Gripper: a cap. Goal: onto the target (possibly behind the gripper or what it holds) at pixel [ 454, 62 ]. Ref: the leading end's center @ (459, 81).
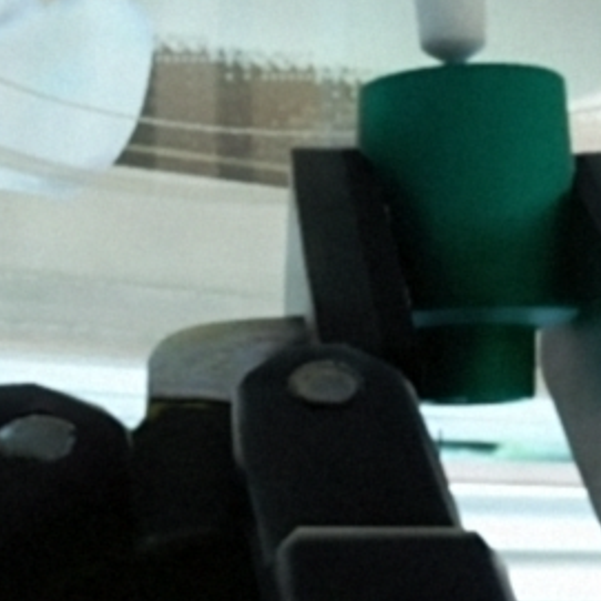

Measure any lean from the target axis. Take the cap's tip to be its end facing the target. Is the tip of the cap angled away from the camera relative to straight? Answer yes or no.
no

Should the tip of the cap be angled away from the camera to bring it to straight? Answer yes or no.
yes

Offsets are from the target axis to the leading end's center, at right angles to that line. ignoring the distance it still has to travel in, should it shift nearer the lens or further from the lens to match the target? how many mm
further from the lens, 2 mm

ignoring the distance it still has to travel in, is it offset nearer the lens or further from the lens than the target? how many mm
nearer the lens, 2 mm

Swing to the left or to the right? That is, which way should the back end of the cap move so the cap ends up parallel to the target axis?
Right

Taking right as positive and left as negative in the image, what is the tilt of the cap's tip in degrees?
2°

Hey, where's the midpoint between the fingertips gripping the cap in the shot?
(454, 252)

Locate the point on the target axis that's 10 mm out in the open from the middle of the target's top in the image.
(461, 173)

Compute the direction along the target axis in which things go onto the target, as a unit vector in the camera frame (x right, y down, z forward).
[-0.03, -0.93, 0.37]

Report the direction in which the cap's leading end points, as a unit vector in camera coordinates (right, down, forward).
[-0.01, -0.95, 0.31]

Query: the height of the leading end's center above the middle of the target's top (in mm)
2

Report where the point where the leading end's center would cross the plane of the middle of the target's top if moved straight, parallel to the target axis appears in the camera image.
(458, 56)

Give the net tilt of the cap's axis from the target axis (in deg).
4
